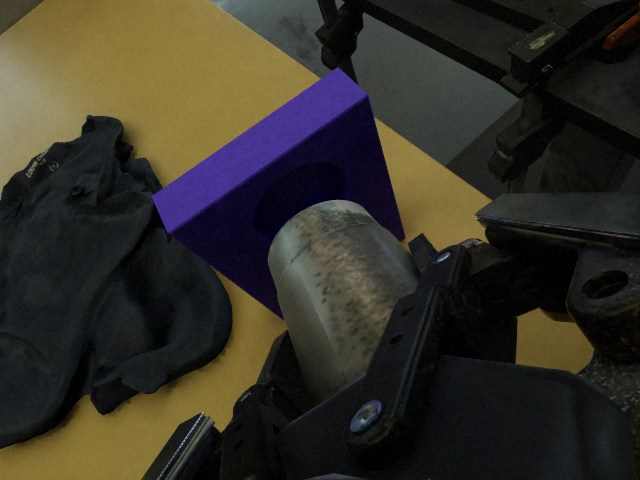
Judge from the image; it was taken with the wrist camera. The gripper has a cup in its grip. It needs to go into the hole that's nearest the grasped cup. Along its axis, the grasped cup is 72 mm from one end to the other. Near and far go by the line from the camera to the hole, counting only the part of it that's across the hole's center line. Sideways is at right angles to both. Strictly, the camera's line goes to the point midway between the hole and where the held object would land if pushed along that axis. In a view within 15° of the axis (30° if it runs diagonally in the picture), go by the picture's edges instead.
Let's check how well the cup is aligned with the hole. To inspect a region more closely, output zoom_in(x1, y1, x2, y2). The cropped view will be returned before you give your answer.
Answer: zoom_in(160, 110, 450, 400)
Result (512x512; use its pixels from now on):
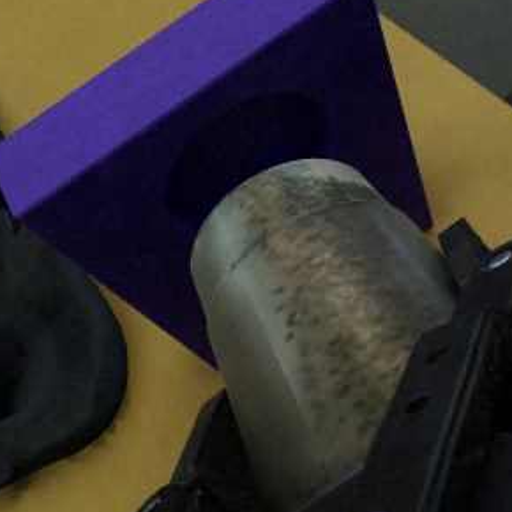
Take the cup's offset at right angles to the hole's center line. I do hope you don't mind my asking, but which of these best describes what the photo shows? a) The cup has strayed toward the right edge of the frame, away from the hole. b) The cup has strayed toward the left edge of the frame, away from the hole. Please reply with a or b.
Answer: b
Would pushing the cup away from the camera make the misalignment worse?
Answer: No
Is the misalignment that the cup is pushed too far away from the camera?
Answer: No
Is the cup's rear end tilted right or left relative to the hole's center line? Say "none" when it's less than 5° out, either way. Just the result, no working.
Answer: none
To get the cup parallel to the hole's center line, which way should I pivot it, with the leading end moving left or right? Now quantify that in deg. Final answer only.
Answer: 3° left
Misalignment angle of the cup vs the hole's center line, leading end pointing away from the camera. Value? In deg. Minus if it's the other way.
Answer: 4
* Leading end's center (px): (280, 232)
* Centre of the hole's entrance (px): (254, 172)
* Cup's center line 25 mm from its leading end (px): (328, 309)
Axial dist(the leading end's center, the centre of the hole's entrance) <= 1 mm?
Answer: No
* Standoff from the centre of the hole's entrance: 24 mm
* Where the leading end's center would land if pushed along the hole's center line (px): (235, 169)
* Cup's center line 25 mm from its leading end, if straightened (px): (334, 309)
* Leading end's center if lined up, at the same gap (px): (299, 233)
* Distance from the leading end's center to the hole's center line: 7 mm
